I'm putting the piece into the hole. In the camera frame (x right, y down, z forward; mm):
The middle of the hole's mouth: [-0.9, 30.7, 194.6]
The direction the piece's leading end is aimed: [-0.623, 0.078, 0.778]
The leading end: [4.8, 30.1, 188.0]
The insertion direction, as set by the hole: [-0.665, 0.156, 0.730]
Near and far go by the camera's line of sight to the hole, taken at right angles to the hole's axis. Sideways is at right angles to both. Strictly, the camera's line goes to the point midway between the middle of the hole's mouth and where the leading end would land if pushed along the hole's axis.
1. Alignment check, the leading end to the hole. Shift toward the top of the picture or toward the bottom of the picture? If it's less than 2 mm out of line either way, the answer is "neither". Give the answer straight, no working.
neither

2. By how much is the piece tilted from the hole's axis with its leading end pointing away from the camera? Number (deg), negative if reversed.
+3

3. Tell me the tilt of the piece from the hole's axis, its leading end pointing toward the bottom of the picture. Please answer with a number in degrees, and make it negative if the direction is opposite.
-5
